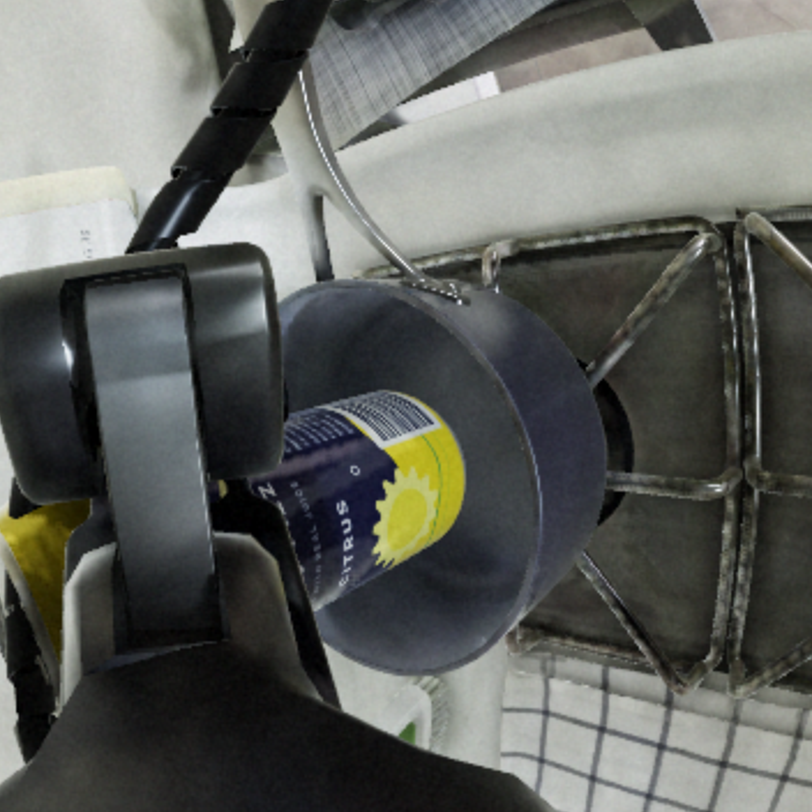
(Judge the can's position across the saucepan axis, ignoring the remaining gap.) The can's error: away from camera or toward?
Toward the camera.
